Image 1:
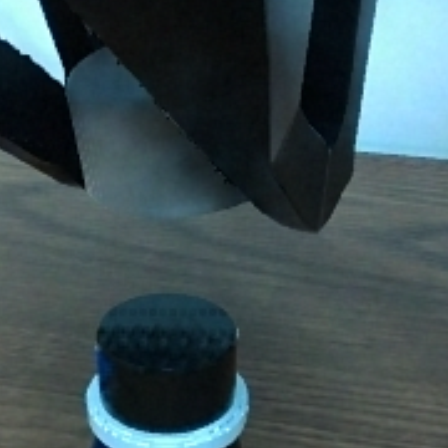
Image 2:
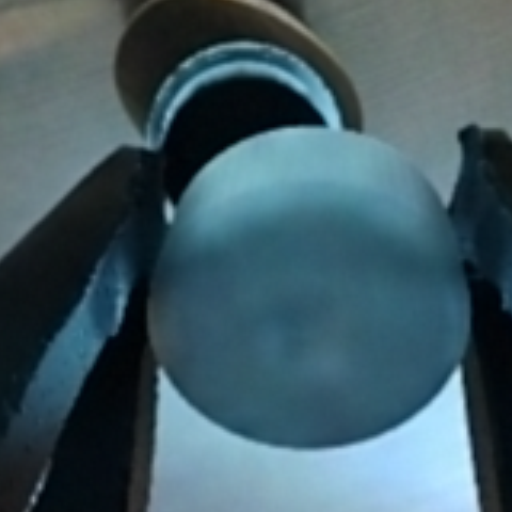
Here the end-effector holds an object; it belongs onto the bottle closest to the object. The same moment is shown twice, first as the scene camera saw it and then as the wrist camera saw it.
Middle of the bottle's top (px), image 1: [167, 328]
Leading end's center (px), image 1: [188, 168]
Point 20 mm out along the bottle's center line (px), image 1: [165, 223]
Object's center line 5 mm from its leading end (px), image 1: [183, 135]
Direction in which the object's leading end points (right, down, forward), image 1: [0.11, 0.74, 0.66]
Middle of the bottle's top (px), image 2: [247, 164]
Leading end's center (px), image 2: [310, 259]
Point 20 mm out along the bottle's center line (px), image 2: [253, 207]
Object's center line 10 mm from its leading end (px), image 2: [309, 304]
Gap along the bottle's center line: 0.0314 m
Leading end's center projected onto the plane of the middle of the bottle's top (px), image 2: [287, 180]
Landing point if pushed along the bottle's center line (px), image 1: [187, 344]
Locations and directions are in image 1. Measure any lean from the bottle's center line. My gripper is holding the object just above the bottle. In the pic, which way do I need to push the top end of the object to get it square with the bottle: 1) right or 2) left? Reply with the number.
1
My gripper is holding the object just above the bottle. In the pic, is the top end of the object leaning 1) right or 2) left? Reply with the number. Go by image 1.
2
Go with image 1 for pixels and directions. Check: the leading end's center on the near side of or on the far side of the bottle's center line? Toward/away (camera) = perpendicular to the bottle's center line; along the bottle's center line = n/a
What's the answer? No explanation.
Near side
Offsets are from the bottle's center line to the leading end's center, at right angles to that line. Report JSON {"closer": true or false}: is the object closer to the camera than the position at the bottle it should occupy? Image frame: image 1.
{"closer": true}
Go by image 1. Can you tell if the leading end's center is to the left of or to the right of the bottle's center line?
Right
